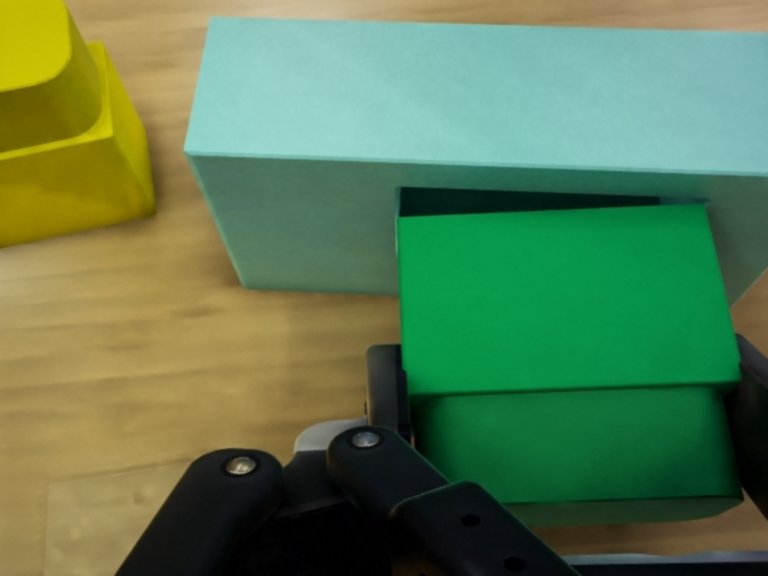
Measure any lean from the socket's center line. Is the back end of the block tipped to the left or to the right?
right

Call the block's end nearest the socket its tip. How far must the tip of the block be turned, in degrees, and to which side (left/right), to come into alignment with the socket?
5 degrees, right

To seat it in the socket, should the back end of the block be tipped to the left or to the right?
left
